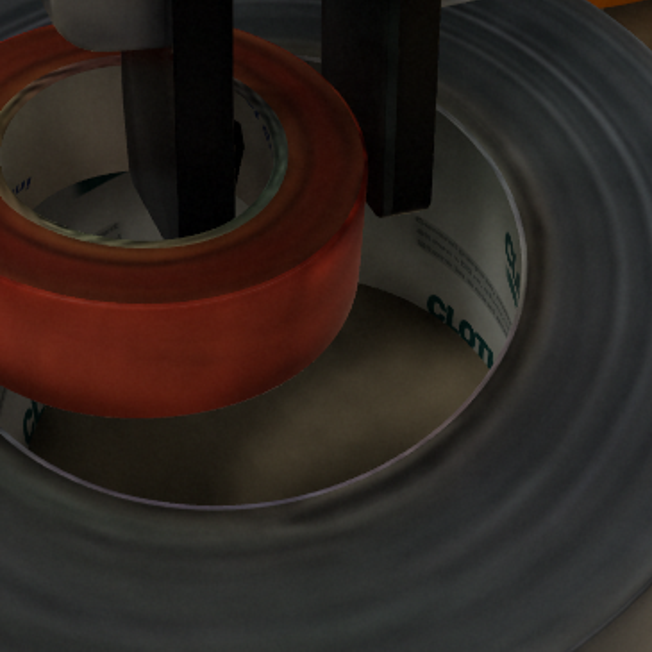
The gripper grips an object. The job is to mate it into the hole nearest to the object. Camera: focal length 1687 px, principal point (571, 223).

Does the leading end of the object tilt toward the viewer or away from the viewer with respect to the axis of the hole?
Toward
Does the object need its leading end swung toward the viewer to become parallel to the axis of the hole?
No
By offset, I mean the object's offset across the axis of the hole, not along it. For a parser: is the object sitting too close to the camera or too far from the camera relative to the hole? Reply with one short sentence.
It is too close to the camera.
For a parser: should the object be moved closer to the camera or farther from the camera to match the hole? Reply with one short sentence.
It should be moved farther from the camera.
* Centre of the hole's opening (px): (238, 255)
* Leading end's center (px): (144, 257)
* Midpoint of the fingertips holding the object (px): (287, 190)
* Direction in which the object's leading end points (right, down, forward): [-0.17, 0.72, 0.67]
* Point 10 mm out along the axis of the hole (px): (230, 204)
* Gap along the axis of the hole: 0.6 cm
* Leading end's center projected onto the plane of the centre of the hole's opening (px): (150, 285)
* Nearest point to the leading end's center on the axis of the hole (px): (234, 227)
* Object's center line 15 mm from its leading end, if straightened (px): (126, 175)
